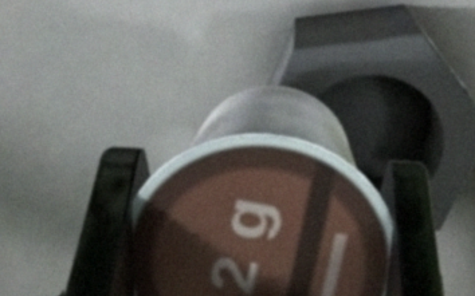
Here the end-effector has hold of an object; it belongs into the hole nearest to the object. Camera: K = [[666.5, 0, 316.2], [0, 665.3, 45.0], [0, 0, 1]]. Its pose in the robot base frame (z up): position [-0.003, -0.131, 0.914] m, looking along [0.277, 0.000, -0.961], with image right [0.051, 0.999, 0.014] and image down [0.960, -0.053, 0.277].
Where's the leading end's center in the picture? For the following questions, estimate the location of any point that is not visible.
(273, 155)

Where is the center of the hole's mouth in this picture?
(370, 144)

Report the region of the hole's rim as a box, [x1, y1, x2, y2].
[295, 74, 444, 210]

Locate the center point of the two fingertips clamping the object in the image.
(265, 175)

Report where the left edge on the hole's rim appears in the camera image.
(295, 149)

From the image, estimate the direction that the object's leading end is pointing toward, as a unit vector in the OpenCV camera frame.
[-0.01, -0.25, 0.97]

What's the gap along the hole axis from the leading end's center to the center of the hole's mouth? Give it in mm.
18.4 mm

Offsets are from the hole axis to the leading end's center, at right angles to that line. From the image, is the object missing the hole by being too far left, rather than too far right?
Yes

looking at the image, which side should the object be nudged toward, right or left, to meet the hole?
right

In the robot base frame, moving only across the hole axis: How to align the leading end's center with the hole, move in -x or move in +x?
+x

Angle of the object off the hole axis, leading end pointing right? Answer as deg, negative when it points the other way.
0

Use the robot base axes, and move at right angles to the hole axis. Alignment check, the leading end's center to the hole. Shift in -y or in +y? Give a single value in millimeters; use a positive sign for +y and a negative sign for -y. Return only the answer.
24.6

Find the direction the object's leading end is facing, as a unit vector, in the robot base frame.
[0.02, 0.00, -1.00]

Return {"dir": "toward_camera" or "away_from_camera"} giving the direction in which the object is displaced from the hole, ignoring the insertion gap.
{"dir": "toward_camera"}

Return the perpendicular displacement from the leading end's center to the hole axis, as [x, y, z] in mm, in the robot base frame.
[6.9, 24.6, 0.0]
